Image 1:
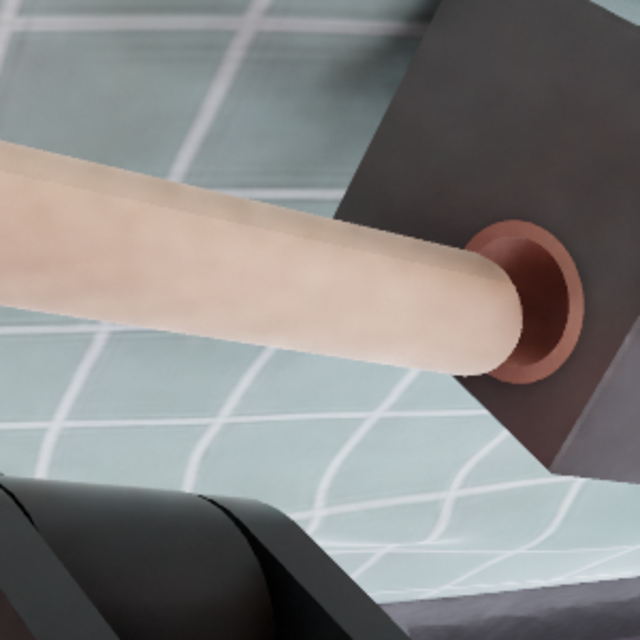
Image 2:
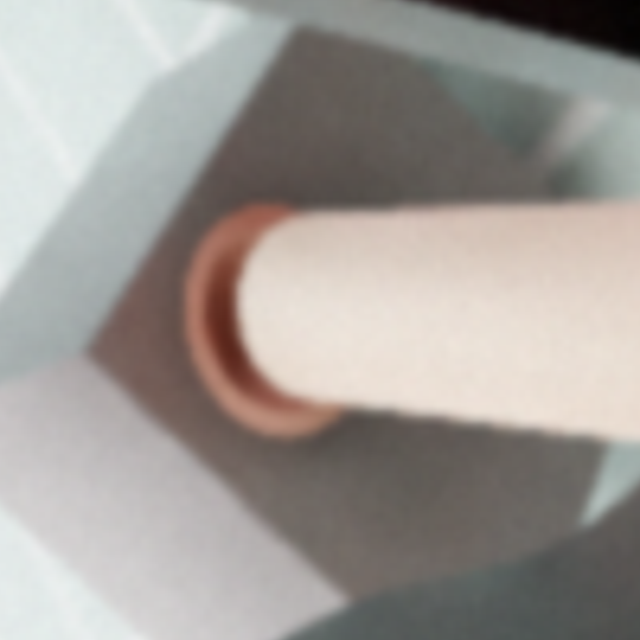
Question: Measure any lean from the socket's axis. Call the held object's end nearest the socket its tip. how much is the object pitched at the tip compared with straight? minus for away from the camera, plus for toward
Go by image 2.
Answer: -4.4°

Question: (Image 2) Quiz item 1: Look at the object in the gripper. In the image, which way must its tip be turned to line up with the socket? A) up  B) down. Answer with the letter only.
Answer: B

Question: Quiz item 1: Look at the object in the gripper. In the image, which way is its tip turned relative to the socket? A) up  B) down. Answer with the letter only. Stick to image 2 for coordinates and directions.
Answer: A

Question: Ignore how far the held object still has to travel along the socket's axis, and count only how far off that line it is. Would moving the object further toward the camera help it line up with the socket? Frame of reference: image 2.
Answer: No

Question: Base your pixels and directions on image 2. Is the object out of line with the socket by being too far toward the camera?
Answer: Yes

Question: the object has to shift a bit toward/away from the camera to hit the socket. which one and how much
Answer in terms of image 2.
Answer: away, 2.7 mm
